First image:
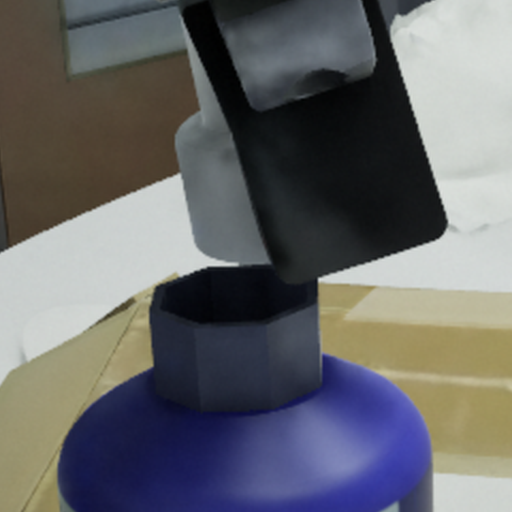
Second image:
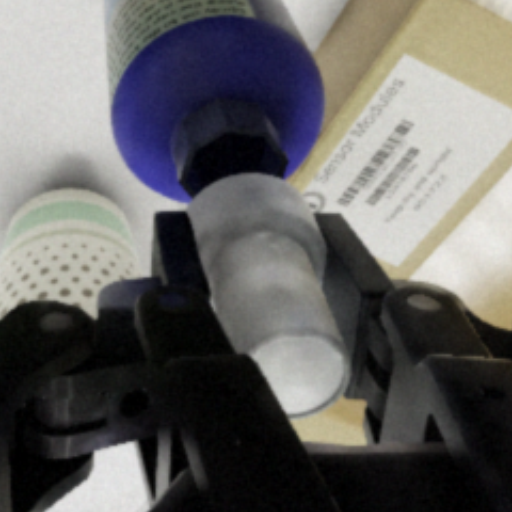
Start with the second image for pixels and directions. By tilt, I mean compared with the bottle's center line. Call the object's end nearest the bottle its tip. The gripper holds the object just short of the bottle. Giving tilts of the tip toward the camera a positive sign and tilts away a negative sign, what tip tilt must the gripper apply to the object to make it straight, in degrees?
+8.4°
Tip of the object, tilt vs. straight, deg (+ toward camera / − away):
-8.4°
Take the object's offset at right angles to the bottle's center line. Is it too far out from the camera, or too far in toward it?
Too far out from the camera, 10 mm.
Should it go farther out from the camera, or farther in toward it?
Farther in toward the camera, 10 mm.
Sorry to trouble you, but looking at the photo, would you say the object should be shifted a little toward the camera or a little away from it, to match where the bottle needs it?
toward
